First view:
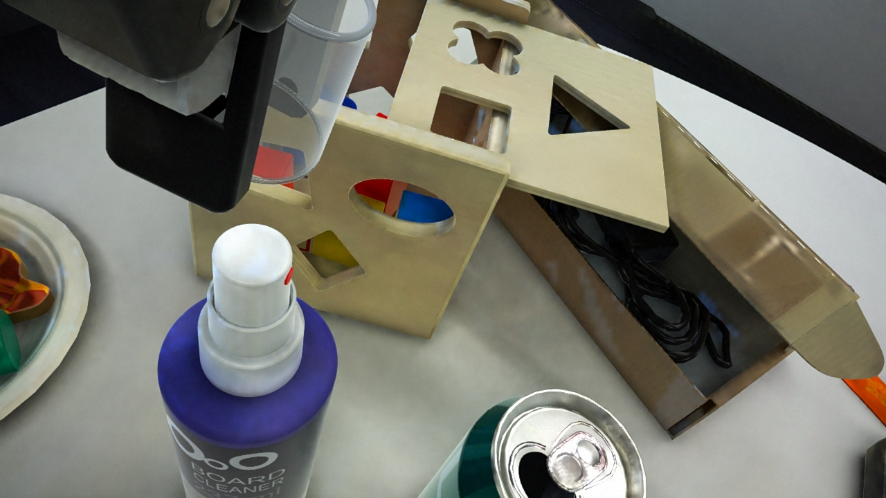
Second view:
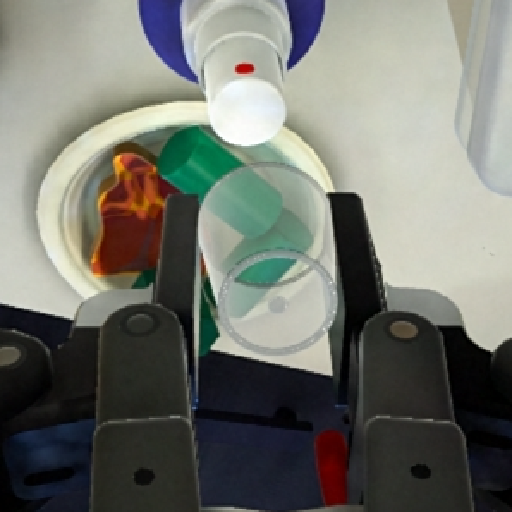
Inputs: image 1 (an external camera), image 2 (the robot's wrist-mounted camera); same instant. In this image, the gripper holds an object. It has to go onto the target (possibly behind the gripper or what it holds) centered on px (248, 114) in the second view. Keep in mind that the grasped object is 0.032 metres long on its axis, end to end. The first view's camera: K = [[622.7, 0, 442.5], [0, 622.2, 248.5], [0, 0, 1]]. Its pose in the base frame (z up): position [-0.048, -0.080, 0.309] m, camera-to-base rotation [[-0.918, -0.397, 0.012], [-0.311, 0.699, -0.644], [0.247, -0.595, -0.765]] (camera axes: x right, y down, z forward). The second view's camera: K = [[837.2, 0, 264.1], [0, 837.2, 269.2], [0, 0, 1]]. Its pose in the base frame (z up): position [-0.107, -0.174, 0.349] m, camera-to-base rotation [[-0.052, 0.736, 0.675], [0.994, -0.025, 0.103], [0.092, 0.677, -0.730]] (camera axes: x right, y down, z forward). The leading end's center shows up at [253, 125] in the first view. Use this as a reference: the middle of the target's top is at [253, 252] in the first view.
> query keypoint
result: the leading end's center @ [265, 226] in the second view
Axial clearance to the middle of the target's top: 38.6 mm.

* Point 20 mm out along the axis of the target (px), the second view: [255, 167]
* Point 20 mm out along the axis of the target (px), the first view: [254, 193]
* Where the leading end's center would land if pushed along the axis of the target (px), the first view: [251, 252]
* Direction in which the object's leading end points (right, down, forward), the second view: [-0.06, -0.44, 0.89]
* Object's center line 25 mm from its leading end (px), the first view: [302, 21]
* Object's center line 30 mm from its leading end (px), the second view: [277, 301]
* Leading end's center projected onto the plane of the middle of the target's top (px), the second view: [249, 115]
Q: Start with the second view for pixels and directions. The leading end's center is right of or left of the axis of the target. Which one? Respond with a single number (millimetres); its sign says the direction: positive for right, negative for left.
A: 0.2
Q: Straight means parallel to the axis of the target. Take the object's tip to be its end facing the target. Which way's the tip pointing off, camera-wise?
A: Away from the camera.
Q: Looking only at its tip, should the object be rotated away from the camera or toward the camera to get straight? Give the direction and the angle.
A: Toward the camera, 17°
